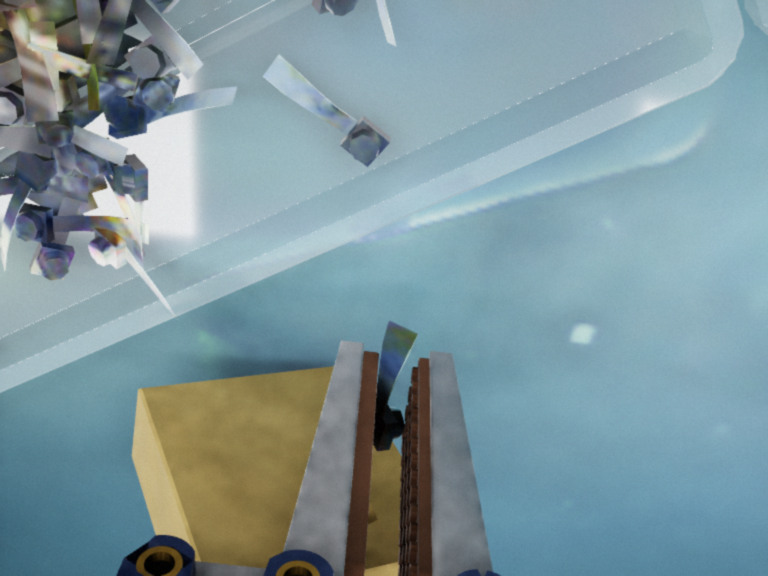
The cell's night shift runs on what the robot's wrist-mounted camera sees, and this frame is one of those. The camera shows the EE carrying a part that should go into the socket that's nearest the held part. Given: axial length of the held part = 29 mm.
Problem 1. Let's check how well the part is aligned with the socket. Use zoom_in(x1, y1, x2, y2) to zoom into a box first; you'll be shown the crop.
zoom_in(170, 266, 480, 576)
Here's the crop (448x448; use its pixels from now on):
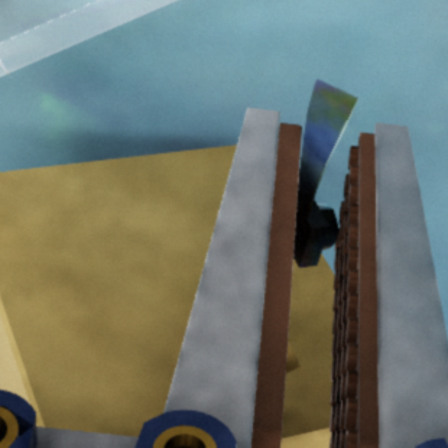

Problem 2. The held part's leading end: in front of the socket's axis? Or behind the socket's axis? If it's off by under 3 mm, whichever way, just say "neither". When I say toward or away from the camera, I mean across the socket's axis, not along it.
Behind

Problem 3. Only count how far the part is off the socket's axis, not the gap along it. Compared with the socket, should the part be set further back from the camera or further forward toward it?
Further forward

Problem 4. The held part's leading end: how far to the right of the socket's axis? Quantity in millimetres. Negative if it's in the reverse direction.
4

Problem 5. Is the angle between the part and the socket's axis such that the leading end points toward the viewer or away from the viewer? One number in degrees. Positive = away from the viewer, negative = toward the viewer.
2

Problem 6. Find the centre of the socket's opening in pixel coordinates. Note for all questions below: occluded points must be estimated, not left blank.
[250, 345]

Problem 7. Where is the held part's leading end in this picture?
[305, 247]

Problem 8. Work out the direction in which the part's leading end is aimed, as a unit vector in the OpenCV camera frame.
[-0.21, 0.80, 0.56]

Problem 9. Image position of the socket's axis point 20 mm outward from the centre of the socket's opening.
[278, 244]

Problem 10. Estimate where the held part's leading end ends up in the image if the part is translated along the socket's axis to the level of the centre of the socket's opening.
[281, 329]
